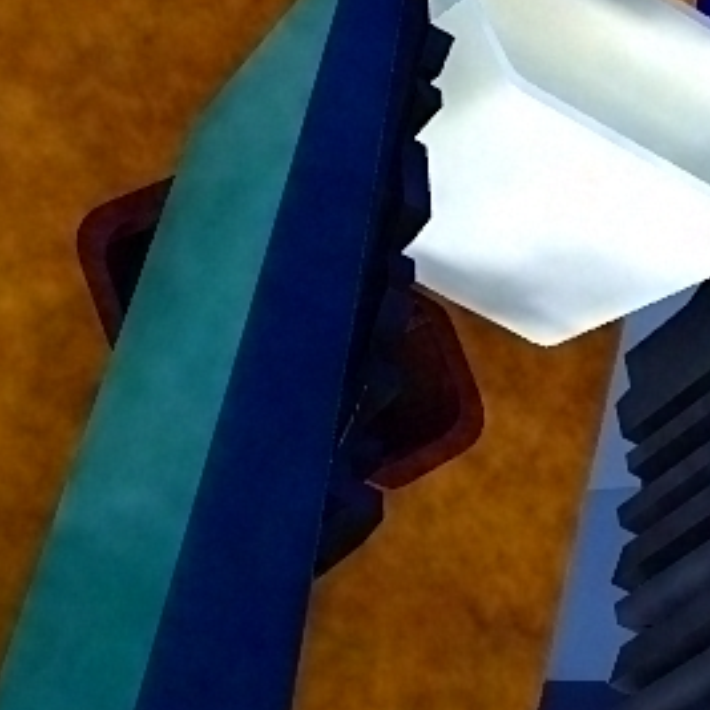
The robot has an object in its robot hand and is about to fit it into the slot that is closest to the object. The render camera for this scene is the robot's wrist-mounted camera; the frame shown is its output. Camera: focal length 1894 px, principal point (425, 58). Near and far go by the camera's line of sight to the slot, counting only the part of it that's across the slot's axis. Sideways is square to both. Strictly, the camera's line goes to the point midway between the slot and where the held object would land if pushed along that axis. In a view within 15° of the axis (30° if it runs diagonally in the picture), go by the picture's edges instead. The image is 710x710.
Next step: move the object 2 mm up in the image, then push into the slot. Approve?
No. That move goes the wrong way. Shift the object 2 mm down in the image. Then slide it straight in.
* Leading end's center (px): (442, 216)
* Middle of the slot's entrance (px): (289, 331)
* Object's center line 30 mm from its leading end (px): (661, 89)
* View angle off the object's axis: 36°
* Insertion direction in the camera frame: [-0.51, 0.35, 0.78]
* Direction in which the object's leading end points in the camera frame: [-0.50, 0.36, 0.78]
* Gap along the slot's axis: 30 mm
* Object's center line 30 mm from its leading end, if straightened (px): (664, 94)
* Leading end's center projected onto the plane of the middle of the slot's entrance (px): (279, 306)
